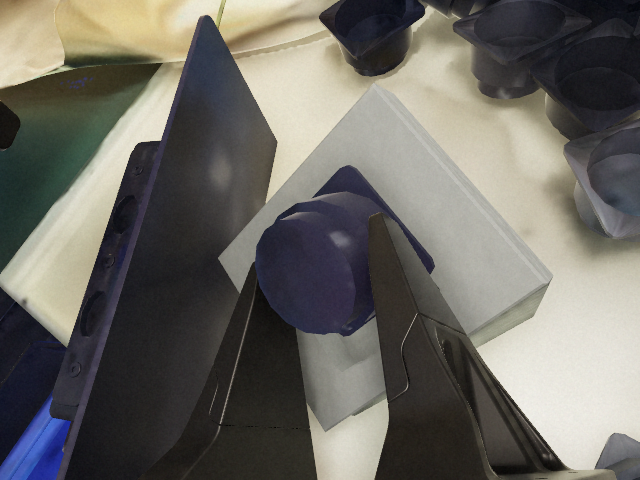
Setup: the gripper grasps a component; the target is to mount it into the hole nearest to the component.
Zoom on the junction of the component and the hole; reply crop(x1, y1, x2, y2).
crop(190, 20, 580, 410)
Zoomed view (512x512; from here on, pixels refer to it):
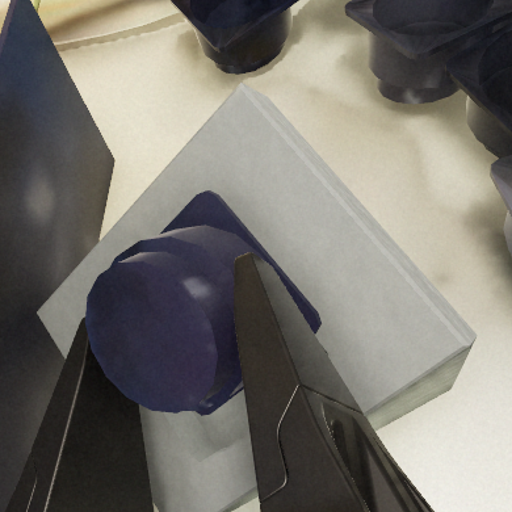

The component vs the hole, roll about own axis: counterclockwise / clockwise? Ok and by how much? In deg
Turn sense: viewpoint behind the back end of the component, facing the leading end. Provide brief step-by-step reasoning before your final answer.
Across its leading end, its midline runs from (155, 241) to (262, 374)
Matched to the hole, that would run from (154, 242) to (263, 373)
So it's rolled about 1° clockwise
=> 1° clockwise

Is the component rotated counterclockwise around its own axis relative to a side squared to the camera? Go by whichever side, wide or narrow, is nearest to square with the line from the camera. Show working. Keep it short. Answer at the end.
Across its leading end, its midline runs from (155, 241) to (262, 374)
Square to the camera, that would run from (167, 231) to (247, 382)
So it's rolled about 12° counterclockwise
=> Yes

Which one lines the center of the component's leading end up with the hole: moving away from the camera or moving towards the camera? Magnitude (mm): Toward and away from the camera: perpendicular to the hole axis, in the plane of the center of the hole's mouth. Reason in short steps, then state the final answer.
Leading end at (207, 306), hole at (207, 342)
Gap along the axis ≈ 4.8 mm
Pushed straight in, it lands at (216, 304)
Its miss has a component of 17.0 px towards the camera
Scale that way ≈ 3.37 px/mm
Offset = 17.0 / 3.37 = 5.0 mm
=> 5.0 mm away

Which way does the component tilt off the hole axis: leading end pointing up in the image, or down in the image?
Up

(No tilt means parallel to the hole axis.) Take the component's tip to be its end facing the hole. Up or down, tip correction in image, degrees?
Down 9°

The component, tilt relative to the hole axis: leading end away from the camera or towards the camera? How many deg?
0°

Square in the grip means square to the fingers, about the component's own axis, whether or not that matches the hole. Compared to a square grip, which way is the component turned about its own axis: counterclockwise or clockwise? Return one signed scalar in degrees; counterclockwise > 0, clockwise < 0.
20
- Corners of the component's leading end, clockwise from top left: (210, 184), (328, 324), (205, 417), (108, 291)
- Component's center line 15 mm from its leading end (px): (179, 321)
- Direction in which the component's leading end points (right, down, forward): [0.49, -0.20, 0.85]
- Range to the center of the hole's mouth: 15.6 cm
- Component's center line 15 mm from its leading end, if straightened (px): (176, 312)
